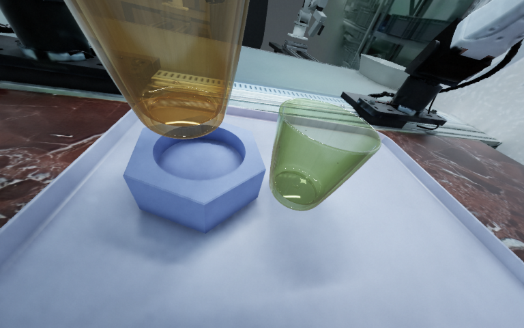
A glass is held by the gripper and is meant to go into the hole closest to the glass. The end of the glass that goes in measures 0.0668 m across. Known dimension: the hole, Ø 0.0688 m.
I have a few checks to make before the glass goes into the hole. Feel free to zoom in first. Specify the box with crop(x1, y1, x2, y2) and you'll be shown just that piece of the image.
crop(80, 0, 350, 270)
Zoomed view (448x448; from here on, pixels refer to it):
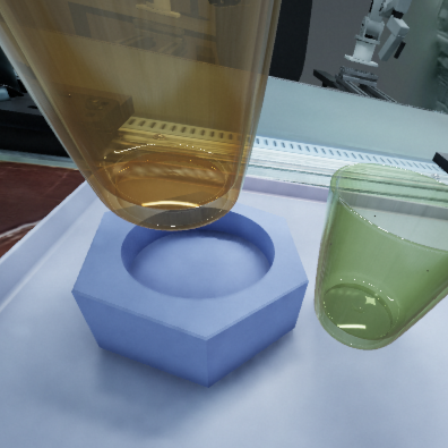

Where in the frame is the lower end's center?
(175, 190)

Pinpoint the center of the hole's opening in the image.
(203, 244)

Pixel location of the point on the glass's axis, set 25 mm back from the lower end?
(167, 140)

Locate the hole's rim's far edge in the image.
(199, 206)

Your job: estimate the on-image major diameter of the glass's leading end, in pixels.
132

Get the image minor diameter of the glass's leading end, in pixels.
75

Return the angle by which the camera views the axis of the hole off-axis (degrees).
52

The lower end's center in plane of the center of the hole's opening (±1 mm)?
No

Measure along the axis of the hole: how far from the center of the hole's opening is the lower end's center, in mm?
15.0 mm

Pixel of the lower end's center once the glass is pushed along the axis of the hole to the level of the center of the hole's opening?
(178, 217)

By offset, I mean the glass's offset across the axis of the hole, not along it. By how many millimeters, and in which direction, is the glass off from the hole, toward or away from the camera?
24.1 mm away from the camera

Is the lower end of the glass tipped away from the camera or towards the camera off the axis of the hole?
Away

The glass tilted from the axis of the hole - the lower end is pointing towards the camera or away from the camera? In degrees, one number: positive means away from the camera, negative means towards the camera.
7

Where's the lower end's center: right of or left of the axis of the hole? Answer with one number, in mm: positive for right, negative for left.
-11.0

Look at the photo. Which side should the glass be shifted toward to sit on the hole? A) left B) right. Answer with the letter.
B
